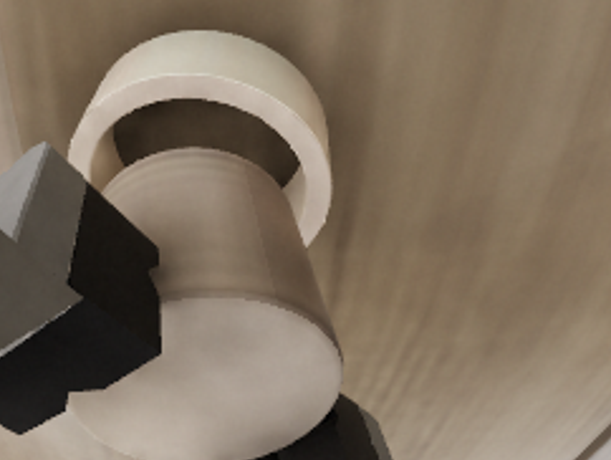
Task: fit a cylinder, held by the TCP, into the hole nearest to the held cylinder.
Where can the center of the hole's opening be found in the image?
x=195, y=193
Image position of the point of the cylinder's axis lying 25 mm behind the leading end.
x=202, y=371
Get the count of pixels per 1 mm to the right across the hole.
6.7
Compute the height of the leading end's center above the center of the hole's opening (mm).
7.2 mm
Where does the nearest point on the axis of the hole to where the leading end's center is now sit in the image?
x=189, y=226
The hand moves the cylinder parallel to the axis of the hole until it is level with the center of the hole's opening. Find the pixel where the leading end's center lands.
x=198, y=203
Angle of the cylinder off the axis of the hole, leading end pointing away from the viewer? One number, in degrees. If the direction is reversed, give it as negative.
10
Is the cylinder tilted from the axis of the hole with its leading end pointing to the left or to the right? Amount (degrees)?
Left, 9 deg
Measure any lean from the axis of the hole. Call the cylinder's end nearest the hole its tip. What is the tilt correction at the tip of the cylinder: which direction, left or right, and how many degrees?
Right, 9°
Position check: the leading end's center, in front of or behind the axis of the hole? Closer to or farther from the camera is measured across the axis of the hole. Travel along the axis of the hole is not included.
Behind
